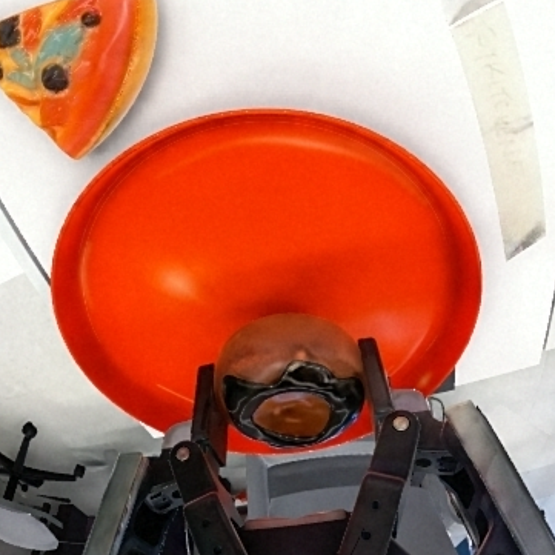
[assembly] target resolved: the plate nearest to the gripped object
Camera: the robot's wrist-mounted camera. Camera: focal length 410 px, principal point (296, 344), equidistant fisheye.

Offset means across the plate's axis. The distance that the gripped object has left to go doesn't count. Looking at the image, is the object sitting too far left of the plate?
No

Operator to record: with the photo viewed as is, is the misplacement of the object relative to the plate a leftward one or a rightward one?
Rightward

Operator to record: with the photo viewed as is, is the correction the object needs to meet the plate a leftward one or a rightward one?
Leftward

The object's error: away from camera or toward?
Away from the camera.

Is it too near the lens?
No

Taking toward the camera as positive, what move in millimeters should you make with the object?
8.8 mm
